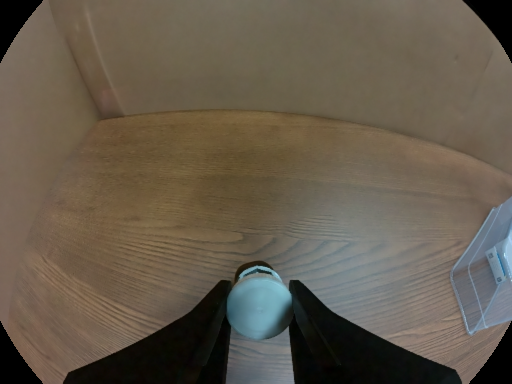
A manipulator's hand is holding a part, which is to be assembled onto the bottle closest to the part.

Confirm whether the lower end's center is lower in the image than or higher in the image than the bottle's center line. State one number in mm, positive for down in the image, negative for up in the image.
8.5
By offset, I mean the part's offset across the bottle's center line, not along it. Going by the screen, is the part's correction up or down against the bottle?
The correction is up on the screen.
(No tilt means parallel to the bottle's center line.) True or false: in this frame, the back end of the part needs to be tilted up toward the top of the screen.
True
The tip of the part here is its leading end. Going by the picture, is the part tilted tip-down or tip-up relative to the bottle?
tip-up
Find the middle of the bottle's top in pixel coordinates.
(258, 287)
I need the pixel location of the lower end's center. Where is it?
(259, 302)
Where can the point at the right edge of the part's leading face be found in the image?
(290, 301)
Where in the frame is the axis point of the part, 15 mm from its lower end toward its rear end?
(259, 309)
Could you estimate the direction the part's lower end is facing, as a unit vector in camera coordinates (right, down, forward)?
[0.01, 0.33, 0.94]
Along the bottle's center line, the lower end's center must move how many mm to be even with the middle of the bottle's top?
Can't tell exactly when looking along the axis: roughly 4 to 16 mm. A side view would help.
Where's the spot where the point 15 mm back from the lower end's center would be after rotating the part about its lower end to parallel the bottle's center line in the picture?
(259, 301)
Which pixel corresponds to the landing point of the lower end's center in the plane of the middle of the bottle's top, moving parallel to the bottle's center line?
(259, 302)
